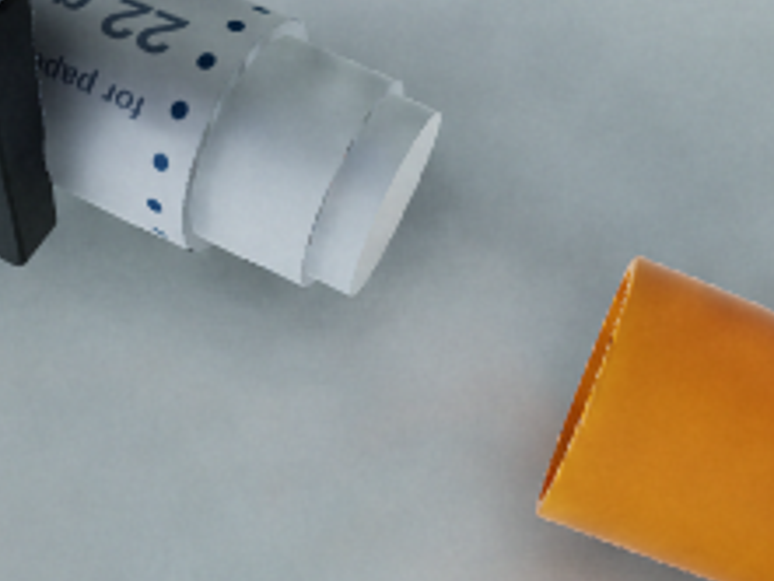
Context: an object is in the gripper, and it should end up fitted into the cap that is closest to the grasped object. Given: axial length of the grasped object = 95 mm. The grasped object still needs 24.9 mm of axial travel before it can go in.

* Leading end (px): [396, 204]
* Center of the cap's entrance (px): [585, 384]
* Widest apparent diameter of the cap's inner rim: 250 px
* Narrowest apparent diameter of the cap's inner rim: 14 px
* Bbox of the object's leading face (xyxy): [350, 112, 440, 296]
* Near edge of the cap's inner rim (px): [589, 395]
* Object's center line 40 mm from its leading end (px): [84, 65]
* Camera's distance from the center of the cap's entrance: 8.5 cm
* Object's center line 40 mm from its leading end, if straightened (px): [90, 102]
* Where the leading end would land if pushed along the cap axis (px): [620, 288]
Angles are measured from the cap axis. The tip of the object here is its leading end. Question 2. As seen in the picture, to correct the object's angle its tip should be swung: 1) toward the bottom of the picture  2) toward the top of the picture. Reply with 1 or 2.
2
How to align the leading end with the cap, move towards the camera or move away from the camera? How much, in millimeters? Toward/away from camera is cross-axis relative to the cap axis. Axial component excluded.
Unclear from this view: probably between 17.0 mm towards and 1.0 mm away. A closer look or another angle would help.
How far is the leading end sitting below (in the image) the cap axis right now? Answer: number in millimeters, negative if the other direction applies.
-10.2
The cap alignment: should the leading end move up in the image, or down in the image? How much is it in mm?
Down, 10.2 mm
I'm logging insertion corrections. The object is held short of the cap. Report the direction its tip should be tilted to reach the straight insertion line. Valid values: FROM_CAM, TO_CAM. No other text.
TO_CAM
